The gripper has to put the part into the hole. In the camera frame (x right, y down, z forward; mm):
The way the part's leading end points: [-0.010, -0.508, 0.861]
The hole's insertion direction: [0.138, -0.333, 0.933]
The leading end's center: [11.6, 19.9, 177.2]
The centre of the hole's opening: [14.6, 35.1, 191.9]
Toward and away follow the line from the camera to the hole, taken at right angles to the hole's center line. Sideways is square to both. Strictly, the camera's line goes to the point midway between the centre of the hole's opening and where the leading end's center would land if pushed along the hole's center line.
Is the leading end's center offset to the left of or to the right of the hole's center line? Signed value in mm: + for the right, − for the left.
-3.9
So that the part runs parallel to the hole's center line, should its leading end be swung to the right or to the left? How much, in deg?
10° right
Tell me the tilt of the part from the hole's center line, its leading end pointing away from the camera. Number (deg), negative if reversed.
-10
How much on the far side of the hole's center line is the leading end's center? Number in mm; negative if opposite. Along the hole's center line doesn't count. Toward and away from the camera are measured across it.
-19.0
